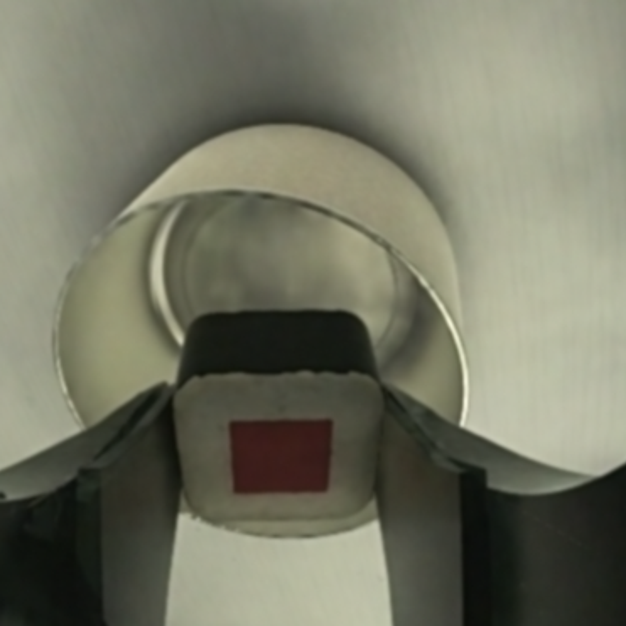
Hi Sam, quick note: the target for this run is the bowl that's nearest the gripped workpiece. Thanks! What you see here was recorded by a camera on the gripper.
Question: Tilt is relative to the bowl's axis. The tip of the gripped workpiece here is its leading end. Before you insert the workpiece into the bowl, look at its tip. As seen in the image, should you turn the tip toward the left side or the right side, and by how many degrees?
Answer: The right side, 11 degrees

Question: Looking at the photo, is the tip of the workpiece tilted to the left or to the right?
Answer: To the left.

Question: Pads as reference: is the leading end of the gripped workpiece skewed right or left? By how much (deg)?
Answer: 1° left

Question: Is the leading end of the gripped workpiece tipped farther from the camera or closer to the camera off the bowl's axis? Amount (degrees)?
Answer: 4° farther

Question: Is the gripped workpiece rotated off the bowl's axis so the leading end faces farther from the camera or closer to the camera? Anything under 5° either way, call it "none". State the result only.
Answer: none

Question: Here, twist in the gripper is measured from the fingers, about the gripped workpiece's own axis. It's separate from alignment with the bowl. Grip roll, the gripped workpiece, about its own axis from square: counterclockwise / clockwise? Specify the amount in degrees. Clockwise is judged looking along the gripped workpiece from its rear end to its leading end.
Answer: 1° clockwise

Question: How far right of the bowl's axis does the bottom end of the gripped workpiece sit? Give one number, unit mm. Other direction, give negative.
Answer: +5.8

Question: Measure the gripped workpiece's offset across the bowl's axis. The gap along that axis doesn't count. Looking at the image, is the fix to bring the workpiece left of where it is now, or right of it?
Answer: The fix is to bring it left.

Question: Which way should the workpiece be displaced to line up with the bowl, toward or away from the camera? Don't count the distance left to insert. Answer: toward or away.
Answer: away
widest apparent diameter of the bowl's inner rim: 414 px
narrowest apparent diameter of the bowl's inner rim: 326 px
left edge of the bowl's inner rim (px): [56, 331]
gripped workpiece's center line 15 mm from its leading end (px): [278, 425]
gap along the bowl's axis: 8.9 mm
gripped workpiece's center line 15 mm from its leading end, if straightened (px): [264, 424]
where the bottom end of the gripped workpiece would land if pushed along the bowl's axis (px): [283, 363]
